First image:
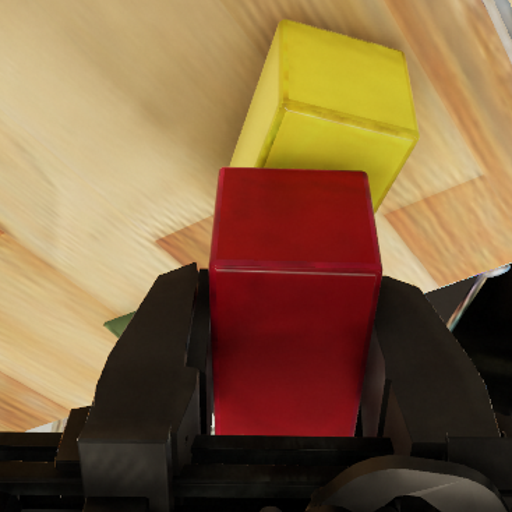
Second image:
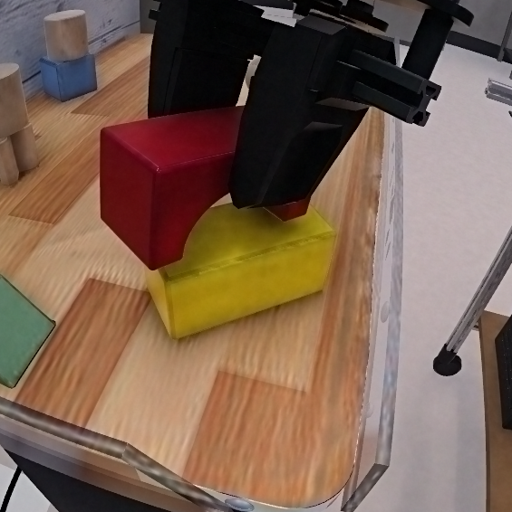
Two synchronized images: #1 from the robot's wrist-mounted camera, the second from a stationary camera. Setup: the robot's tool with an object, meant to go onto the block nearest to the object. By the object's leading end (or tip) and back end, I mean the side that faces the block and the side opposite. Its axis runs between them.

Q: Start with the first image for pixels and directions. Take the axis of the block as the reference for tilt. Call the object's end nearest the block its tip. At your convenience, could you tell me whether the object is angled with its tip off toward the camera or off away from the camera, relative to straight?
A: Away
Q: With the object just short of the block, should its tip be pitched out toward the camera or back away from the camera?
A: Out toward the camera
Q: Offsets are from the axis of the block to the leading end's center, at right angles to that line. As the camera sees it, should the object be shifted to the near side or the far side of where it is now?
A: the near side
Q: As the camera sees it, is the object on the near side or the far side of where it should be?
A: the far side
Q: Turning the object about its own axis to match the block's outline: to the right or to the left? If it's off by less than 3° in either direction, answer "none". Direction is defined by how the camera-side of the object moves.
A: right
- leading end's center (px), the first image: [287, 277]
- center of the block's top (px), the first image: [303, 223]
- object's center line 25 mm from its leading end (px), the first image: [288, 363]
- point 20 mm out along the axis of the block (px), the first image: [305, 296]
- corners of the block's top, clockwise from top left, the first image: [280, 101], [424, 137], [320, 311], [207, 291]
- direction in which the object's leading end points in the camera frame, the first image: [-0.01, -0.66, 0.75]
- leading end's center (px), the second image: [208, 216]
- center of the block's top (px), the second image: [239, 226]
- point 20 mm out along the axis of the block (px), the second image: [242, 175]
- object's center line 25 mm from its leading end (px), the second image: [219, 142]
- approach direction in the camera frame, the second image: [-0.09, 0.66, 0.75]
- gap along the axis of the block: 7.2 mm
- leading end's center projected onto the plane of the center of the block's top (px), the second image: [208, 233]
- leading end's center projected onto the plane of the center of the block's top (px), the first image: [286, 252]
